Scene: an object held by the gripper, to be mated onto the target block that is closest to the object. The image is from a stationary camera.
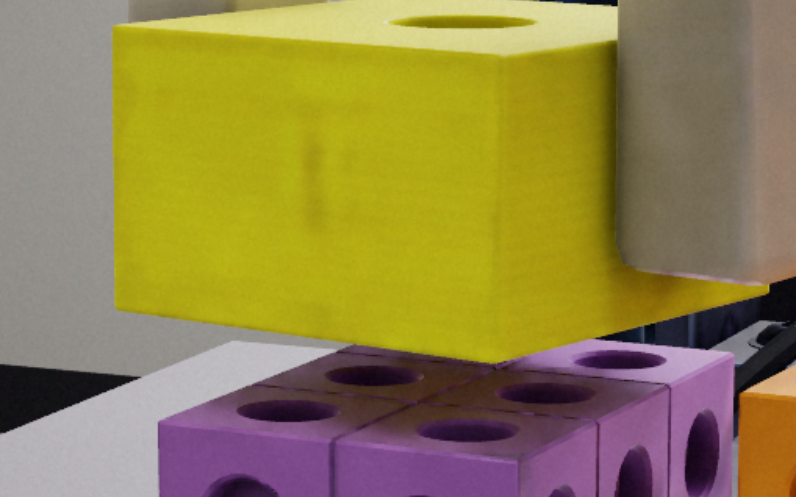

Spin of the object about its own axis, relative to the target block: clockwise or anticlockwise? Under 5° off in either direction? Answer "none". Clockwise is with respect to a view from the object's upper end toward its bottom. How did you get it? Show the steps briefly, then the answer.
Across its bottom, its midline runs from x=268, y=278 to x=640, y=327
Matched to the target block, that would run from x=245, y=284 to x=661, y=321
So it's rolled about 11° clockwise
=> clockwise
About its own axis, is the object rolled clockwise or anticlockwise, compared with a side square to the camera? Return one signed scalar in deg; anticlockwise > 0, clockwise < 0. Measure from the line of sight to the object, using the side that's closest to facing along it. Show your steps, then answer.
Across its bottom, its midline runs from x=268, y=278 to x=640, y=327
Square to the camera, that would run from x=217, y=300 to x=677, y=304
So it's rolled about 36° clockwise
=> -36
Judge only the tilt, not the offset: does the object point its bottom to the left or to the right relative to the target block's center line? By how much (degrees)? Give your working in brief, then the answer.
Bottom at x=447, y=302
30 mm back along its center line: x=449, y=20
If it were straight, that would be at x=447, y=21
The difference has a component of 2.2 px to the right
At about 9.54 px/mm, that's 2.2 / 9.54 = 0.2 mm
Its upper end leans asin(0.2 / 30) = 0° that way
=> 0°
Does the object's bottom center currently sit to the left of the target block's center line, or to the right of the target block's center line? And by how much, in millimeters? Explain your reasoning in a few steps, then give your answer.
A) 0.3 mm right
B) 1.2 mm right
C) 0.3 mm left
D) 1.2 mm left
Bottom at x=447, y=302, target block at x=458, y=383
Gap along the axis ≈ 9.3 mm
Pushed straight on, it lands at x=447, y=387
Its miss has a component of 11.6 px to the left
Scale that way ≈ 9.32 px/mm
Offset = 11.6 / 9.32 = 1.2 mm
=> D
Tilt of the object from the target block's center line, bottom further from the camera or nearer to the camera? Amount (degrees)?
nearer, 1°
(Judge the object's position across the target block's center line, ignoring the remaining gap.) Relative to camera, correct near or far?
Far
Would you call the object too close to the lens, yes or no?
Yes
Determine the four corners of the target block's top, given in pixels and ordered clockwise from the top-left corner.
x=152, y=420, x=407, y=320, x=738, y=350, x=520, y=460
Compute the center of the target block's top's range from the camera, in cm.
37.4 cm
